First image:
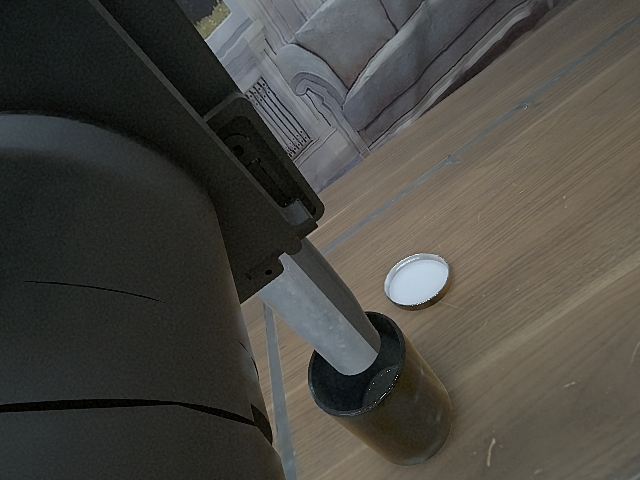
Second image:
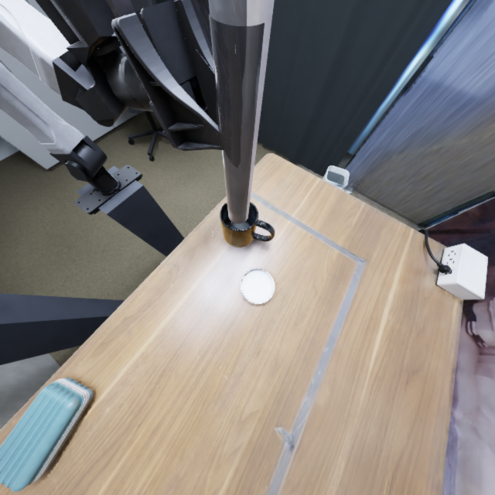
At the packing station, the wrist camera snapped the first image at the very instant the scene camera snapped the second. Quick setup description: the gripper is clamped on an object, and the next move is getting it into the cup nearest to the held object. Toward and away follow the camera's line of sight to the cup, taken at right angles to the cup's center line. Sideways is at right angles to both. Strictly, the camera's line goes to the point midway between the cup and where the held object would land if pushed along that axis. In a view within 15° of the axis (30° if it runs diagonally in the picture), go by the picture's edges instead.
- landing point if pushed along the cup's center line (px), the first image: (357, 350)
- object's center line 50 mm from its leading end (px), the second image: (238, 201)
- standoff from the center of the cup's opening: 2.8 mm
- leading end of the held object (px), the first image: (356, 348)
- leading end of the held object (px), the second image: (238, 215)
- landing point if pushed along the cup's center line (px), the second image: (238, 216)
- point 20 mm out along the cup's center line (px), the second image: (239, 208)
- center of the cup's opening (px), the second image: (239, 213)
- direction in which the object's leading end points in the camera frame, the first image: [0.55, 0.69, 0.47]

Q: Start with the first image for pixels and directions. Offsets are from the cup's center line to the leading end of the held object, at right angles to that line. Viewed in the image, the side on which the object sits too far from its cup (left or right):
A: Right

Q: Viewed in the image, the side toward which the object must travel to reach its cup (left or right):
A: Left
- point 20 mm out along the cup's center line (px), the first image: (339, 344)
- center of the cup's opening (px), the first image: (352, 357)

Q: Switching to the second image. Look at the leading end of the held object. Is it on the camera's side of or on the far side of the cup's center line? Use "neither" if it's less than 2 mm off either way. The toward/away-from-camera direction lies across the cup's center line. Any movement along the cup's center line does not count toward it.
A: camera's side

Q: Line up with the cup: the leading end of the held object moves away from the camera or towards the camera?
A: away
